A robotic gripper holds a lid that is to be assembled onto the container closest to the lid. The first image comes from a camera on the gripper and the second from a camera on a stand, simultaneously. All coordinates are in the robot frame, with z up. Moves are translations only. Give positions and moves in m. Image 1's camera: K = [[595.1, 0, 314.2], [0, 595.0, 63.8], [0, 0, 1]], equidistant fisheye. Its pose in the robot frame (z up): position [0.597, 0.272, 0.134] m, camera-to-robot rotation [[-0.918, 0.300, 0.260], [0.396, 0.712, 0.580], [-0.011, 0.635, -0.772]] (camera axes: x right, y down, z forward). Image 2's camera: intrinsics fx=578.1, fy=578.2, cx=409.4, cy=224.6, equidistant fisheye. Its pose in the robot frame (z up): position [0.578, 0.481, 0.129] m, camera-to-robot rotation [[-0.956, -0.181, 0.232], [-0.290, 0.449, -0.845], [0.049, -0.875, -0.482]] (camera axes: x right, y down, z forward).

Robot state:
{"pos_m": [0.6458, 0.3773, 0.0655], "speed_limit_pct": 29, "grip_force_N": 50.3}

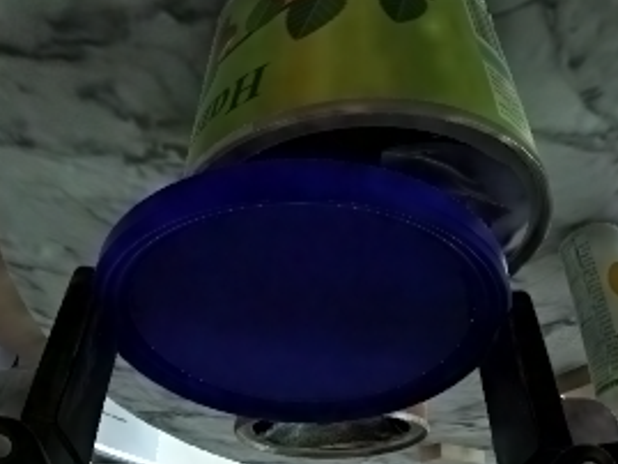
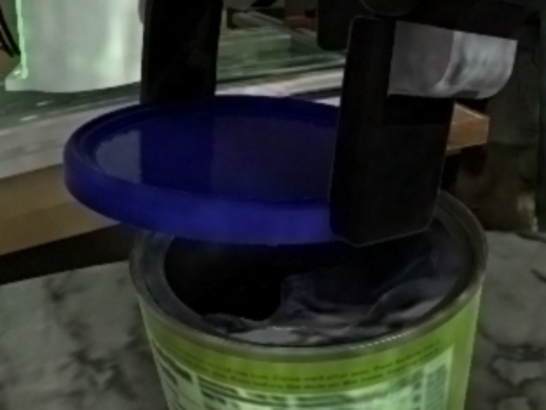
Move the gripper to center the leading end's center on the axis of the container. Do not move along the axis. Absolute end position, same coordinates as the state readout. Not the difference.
[0.6314, 0.3786, 0.0655]
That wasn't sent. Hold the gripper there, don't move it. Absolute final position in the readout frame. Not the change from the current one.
[0.6458, 0.3773, 0.0655]
